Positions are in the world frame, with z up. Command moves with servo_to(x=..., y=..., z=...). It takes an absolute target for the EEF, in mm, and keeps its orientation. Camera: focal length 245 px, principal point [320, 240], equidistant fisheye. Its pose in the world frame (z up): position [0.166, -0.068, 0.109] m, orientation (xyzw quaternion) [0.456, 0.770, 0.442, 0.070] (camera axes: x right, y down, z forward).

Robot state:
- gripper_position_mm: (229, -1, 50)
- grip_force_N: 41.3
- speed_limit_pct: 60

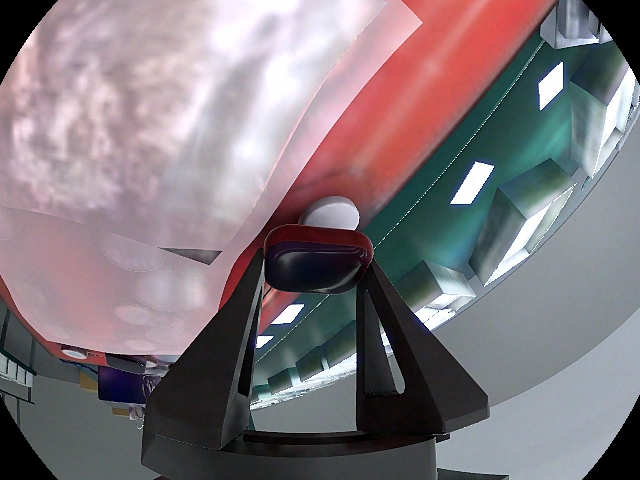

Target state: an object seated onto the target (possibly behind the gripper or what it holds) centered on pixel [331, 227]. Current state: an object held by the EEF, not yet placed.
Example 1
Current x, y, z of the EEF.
(229, -1, 50)
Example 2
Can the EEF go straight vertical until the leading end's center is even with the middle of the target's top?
servo_to(x=229, y=-1, z=38)
